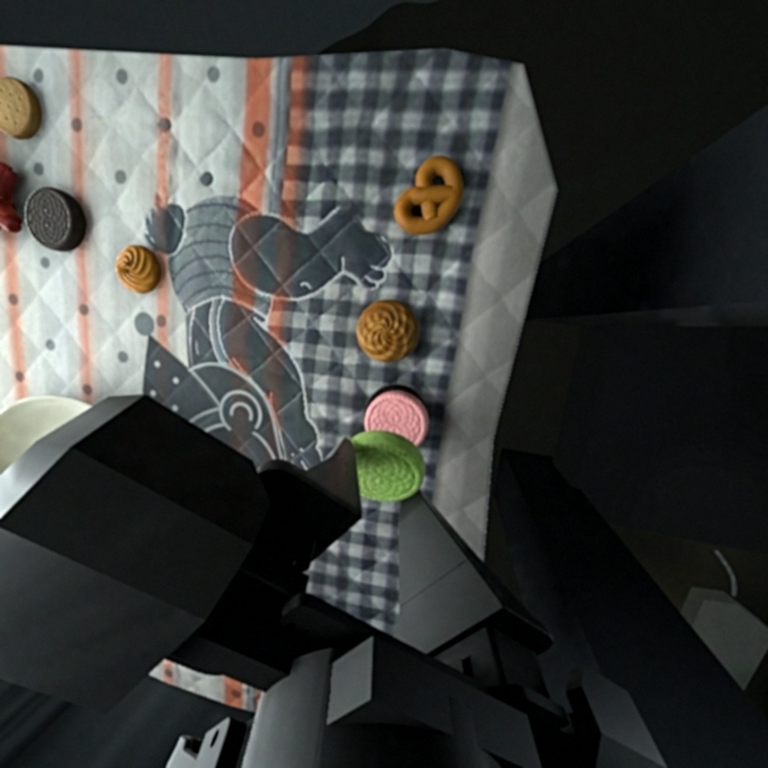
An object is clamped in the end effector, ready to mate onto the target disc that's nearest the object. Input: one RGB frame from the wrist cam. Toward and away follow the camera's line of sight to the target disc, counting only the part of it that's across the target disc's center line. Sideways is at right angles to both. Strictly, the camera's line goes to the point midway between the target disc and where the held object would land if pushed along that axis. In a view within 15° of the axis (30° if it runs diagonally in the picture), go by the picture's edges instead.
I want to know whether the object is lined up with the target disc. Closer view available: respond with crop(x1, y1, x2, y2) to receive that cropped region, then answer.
crop(320, 350, 480, 510)
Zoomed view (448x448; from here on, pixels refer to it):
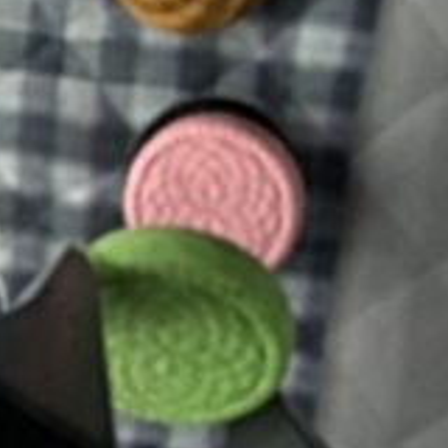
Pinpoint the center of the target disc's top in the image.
[210, 210]
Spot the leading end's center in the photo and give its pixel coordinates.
[177, 308]
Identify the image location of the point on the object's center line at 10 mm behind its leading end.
[168, 351]
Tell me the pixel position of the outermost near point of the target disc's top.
[249, 133]
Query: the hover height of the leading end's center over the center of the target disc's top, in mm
40 mm
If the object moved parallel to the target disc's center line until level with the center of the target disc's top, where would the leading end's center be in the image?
[211, 238]
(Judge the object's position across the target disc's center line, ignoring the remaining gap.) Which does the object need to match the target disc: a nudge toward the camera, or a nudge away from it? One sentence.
It needs a nudge toward the camera.
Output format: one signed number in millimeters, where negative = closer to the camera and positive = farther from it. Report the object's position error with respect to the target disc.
6
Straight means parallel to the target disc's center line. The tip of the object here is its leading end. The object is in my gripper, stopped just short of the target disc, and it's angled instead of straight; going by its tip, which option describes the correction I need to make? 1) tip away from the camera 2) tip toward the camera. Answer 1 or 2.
1
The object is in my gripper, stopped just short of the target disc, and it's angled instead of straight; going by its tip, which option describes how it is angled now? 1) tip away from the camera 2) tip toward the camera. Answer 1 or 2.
2
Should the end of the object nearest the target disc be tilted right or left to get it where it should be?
right
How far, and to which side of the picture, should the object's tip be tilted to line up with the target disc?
10.9° to the right
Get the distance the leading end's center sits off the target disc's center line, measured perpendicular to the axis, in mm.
6 mm
